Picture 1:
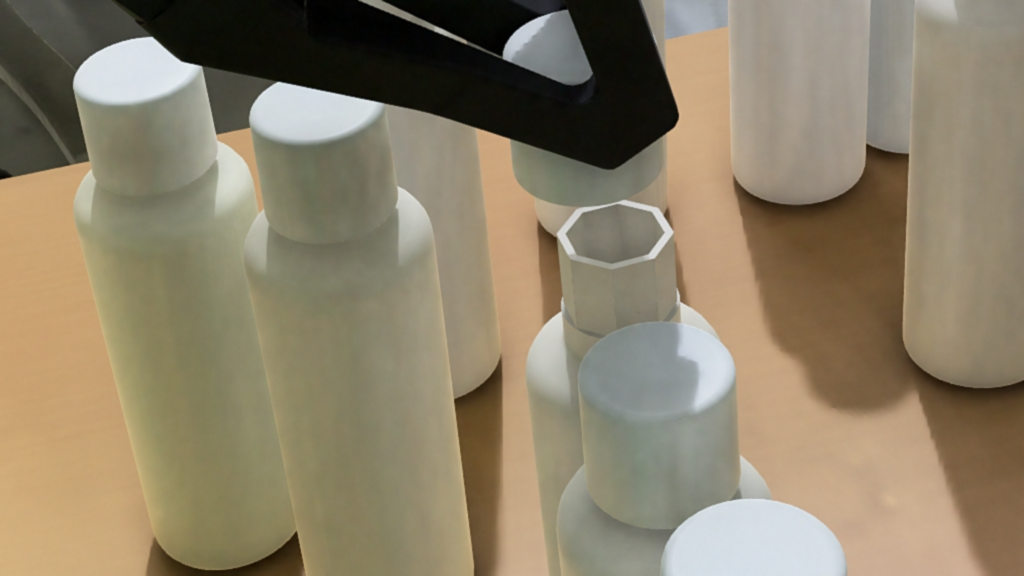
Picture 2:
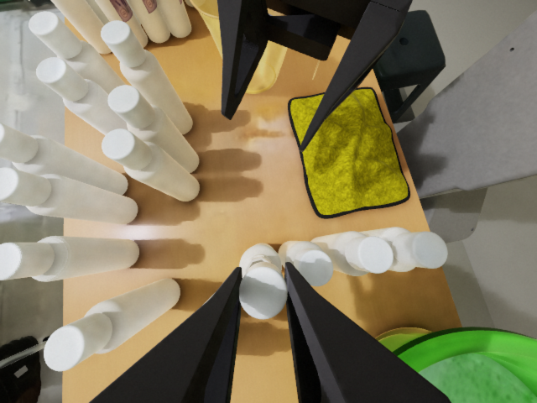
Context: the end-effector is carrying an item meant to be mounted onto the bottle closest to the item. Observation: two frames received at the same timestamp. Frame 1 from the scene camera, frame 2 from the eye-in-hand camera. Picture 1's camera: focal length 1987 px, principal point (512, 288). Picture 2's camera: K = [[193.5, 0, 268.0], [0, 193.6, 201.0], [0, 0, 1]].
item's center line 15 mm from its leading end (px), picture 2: (263, 289)
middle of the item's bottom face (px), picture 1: (588, 163)
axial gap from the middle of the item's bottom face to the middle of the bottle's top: 0.0171 m
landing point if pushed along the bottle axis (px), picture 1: (595, 245)
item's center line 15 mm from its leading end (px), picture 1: (582, 87)
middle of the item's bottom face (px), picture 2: (263, 283)
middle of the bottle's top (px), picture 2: (259, 272)

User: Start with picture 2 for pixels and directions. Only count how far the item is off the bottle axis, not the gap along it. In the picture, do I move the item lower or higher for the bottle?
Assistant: Move it higher in the picture.

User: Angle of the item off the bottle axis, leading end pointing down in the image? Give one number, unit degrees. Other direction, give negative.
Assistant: 0
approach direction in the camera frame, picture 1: [0.09, 0.78, 0.62]
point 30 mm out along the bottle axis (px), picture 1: (604, 86)
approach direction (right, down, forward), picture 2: [-0.02, 0.20, 0.98]

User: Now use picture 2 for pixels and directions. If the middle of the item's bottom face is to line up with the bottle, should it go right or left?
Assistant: left

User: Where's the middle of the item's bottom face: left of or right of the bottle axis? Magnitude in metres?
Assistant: 0.0030 m right
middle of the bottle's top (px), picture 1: (615, 233)
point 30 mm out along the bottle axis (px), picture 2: (258, 281)
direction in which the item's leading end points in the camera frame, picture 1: [0.09, 0.78, 0.62]
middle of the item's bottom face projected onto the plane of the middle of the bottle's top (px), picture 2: (263, 277)
